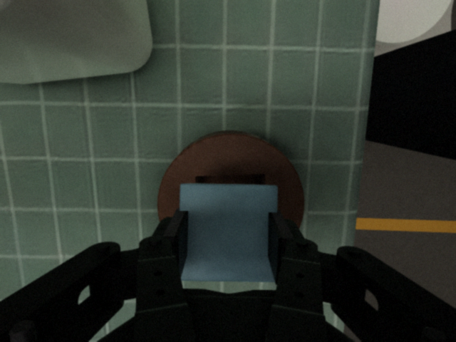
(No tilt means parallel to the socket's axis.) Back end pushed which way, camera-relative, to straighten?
Away from the camera.
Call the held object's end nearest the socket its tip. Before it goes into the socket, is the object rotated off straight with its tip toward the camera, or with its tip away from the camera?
It's rotated with its tip away from the camera.
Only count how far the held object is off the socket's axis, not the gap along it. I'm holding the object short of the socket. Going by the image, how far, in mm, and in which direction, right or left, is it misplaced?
4 mm, left
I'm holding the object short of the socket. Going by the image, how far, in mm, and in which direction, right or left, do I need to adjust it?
4 mm, right
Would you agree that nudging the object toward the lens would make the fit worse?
Yes
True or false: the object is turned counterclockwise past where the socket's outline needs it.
False
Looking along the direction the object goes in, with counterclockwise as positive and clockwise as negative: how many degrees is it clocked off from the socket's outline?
-3°
